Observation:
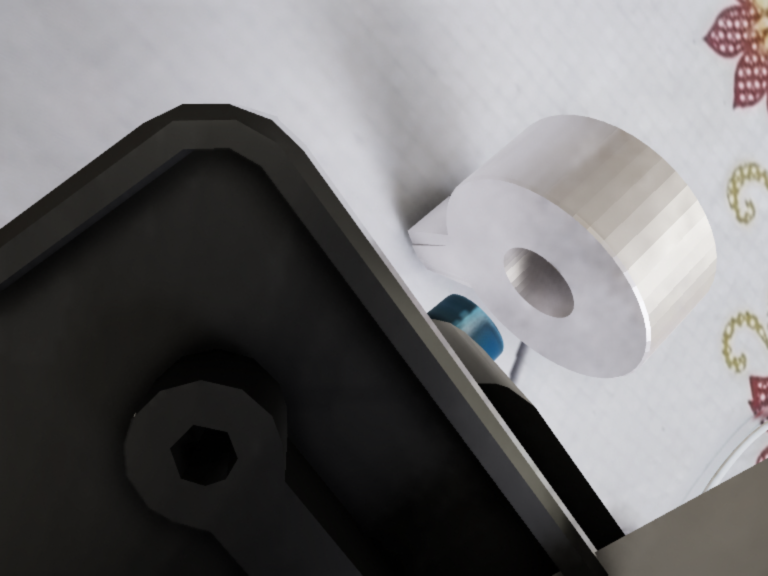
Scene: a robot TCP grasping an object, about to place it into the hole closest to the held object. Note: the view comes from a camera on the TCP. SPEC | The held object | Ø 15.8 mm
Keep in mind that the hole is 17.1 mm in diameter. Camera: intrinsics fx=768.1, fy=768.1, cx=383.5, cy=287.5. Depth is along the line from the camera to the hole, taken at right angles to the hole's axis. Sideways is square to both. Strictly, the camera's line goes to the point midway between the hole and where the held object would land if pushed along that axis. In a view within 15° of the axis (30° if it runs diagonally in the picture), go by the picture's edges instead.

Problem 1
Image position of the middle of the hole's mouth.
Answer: (537, 283)
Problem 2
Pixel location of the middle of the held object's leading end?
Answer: (475, 324)
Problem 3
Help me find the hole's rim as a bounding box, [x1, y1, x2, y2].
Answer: [503, 247, 573, 317]
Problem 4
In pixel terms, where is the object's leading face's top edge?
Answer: (448, 295)
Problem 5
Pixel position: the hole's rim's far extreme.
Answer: (522, 297)
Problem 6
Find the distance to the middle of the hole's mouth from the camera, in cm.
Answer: 15.2 cm
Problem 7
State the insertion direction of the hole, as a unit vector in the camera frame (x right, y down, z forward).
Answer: [0.71, -0.61, 0.36]
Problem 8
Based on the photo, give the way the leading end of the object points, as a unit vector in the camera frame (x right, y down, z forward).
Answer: [0.72, -0.61, 0.33]
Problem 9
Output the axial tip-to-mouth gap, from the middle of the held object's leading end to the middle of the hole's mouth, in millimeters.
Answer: 15.2
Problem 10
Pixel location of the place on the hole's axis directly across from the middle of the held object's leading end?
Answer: (485, 332)
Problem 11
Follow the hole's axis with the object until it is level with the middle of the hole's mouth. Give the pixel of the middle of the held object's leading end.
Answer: (526, 275)
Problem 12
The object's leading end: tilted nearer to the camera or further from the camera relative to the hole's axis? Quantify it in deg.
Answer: 2° nearer
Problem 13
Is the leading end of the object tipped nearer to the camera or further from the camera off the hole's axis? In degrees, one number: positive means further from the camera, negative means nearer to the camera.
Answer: -2
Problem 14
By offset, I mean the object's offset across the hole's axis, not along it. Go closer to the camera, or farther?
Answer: Closer.
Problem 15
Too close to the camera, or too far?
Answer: Too far.
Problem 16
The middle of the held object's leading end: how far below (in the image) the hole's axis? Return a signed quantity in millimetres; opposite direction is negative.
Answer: -2.5
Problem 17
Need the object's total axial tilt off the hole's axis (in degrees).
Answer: 2
